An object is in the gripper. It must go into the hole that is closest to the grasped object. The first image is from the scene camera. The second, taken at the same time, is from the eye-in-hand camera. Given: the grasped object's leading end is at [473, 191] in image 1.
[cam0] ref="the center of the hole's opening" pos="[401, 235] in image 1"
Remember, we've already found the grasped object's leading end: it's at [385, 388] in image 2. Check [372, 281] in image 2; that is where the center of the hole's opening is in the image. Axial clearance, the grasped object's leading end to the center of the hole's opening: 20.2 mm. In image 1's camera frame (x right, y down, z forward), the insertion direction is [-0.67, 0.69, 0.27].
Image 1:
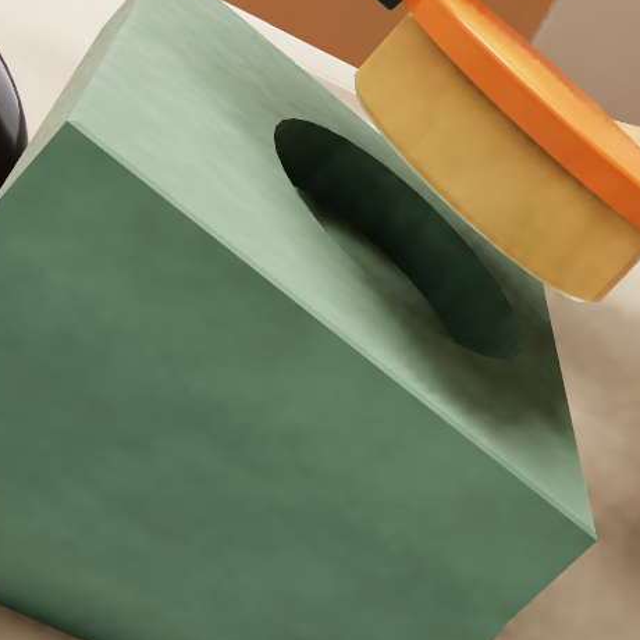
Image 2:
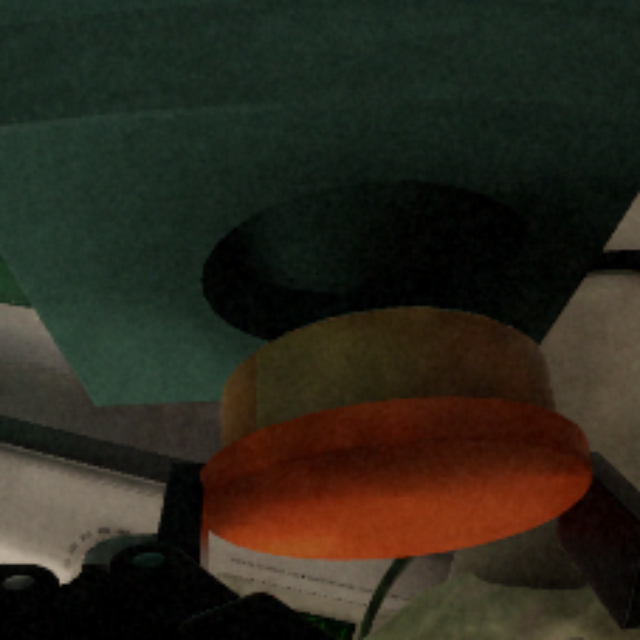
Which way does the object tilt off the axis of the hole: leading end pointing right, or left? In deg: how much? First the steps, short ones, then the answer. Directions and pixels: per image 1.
Leading end at [473, 191]
20 mm back along its center line: [539, 119]
If it were straight, that would be at [540, 122]
The difference has a component of 2.3 px left
At about 4.94 px/mm, that's 2.3 / 4.94 = 0.5 mm
Its tail end leans asin(0.5 / 20) = 1° that way, so its leading end points right
Answer: right, 1 degree
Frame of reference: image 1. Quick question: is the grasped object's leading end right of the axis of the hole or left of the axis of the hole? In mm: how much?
right, 4.4 mm
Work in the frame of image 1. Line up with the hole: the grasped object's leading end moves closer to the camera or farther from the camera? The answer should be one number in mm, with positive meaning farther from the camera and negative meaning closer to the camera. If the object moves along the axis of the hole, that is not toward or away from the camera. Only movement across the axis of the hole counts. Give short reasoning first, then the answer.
Image 1: leading end at [473, 191], hole at [401, 235]
Image 2: leading end at [385, 388], hole at [372, 281]
Let g be the gap along the axis, d the offset away from image 1's camera, and s the offset to the right in image 1
s ≈ 4.4 mm
In image 1 it looks 16.8 mm out along the axis: 0.96 g + 0.28 d = 16.8
In image 2 it looks 22.5 mm out along the axis: 0.88 g - 0.44 d + 0.2 s = 22.5
Solving: g = 20.1 mm, d = -8.9 mm
Answer: 8.9
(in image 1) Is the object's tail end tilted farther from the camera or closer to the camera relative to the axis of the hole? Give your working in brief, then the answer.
If it were straight, the object would be seen about 77° from end-on
It's seen about 81° from end-on
Its tail end leans 81 - 77 = 4° farther from the camera, so its leading end points closer to the camera
Answer: farther
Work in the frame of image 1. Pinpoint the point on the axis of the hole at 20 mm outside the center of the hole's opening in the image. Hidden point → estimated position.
[464, 170]
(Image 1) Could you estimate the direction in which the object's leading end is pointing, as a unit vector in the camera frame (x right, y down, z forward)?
[-0.66, 0.72, 0.20]
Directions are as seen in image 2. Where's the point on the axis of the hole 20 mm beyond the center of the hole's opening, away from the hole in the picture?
[382, 369]
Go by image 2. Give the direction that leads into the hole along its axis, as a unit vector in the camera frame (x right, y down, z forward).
[-0.02, -0.93, 0.36]
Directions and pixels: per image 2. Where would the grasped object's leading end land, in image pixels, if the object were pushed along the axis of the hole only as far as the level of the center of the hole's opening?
[376, 303]
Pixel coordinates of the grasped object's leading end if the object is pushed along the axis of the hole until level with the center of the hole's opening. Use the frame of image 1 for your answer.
[407, 258]
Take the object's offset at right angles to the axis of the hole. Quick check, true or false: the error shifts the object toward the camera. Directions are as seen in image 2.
False
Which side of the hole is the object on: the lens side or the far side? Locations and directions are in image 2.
the far side
